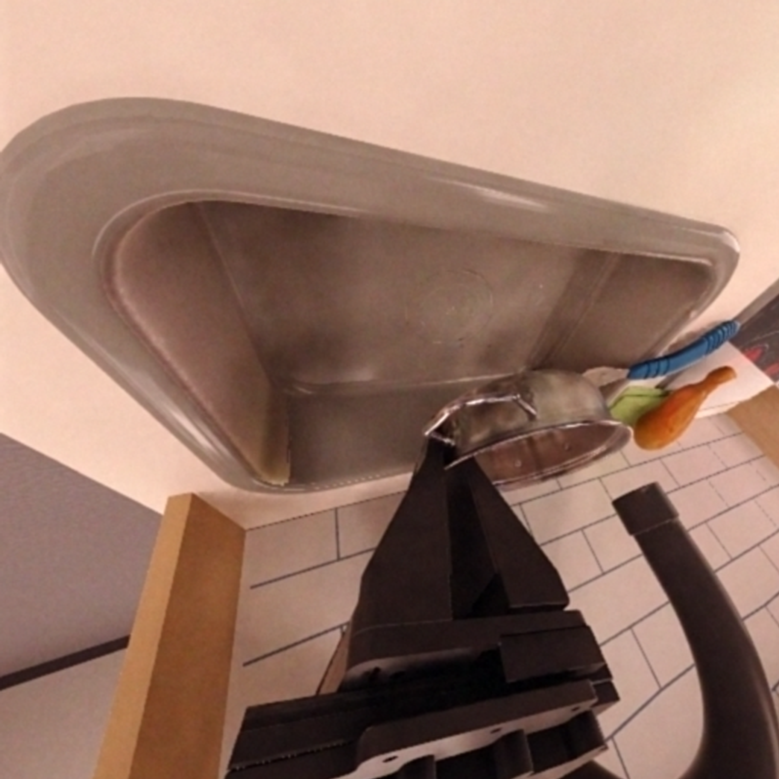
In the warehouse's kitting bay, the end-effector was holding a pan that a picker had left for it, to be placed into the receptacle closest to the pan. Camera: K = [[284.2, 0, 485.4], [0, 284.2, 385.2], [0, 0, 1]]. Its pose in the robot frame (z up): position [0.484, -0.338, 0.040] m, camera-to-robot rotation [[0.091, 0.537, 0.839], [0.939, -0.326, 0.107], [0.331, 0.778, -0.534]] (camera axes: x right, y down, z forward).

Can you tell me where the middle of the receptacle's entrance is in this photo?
(485, 393)

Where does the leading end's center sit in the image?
(513, 412)

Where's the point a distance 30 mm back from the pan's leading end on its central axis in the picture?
(528, 465)

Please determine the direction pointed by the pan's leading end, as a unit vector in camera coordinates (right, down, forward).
[-0.21, -0.84, 0.50]

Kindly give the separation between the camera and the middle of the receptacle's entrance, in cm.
14.9 cm

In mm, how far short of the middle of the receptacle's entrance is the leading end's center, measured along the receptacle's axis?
9 mm

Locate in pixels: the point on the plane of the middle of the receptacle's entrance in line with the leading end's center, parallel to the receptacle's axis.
(507, 399)

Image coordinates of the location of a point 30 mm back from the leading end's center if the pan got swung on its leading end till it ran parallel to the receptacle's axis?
(536, 462)

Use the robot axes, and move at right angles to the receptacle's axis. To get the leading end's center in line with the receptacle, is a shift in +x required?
no

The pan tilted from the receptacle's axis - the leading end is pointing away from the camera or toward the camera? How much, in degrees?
toward, 2 degrees

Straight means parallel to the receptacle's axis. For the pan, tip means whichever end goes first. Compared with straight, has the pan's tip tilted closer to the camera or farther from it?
Closer to the camera.

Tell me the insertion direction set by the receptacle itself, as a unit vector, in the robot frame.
[0.00, 0.00, -1.00]

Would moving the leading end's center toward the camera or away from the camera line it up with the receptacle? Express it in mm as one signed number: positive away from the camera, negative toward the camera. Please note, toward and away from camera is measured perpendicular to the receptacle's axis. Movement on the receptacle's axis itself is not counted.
-16

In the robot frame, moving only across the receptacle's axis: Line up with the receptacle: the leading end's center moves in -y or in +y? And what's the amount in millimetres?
-y, 12 mm

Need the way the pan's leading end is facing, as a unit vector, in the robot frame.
[-0.05, 0.13, -0.99]

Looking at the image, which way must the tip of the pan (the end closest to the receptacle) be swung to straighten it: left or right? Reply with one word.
left

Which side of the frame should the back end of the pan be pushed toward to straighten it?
Right

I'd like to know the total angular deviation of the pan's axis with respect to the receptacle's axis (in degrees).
8 degrees

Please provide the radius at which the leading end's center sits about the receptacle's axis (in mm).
18 mm
